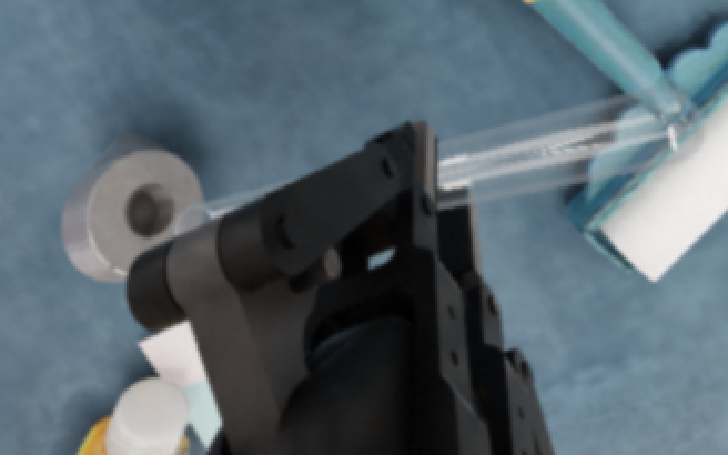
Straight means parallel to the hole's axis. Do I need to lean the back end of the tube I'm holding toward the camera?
Yes.
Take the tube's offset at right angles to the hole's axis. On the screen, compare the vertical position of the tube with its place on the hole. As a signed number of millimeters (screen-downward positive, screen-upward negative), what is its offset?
+13.6 mm
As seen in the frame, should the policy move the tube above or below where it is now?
Above
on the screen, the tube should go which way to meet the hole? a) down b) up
b
